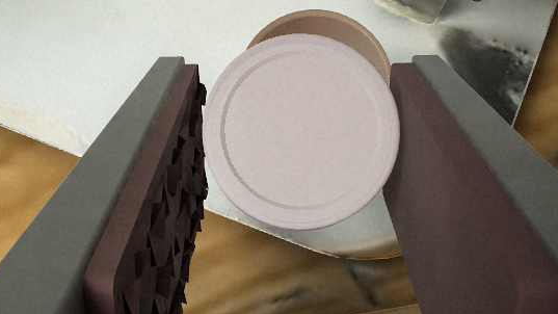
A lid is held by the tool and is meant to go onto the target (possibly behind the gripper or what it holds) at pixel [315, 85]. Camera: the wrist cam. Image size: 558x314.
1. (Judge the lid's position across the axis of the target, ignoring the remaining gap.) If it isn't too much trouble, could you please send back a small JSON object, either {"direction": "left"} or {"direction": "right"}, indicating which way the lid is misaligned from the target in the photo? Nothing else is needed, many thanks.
{"direction": "left"}
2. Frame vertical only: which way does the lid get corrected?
Toward the top
